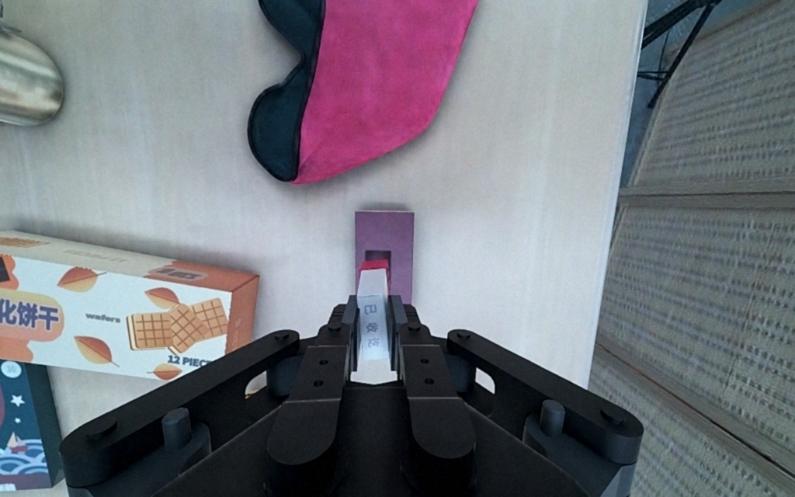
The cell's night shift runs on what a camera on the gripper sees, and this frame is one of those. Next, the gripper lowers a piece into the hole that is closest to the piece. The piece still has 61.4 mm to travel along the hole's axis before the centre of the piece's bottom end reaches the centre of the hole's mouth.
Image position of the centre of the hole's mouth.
(377, 274)

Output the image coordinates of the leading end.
(376, 287)

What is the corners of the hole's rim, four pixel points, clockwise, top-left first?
(364, 250), (391, 250), (390, 297), (364, 297)

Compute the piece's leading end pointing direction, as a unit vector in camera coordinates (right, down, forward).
[-0.04, -0.17, 0.99]

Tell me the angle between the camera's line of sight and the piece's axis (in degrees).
17°

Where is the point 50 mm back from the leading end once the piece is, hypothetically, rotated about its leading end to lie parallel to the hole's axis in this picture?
(375, 316)

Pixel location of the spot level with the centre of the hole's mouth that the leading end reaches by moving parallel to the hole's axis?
(377, 266)

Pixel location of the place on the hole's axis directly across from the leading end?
(376, 297)

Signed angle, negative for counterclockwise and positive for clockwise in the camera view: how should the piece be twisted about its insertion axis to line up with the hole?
6°

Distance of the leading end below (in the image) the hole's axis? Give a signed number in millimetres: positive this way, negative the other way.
-7

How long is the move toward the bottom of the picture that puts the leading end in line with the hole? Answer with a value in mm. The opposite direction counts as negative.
7

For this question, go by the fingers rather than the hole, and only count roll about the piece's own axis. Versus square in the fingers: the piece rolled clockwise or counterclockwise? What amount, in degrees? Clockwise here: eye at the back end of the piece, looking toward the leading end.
counterclockwise, 6°

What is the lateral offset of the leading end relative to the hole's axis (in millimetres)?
7 mm
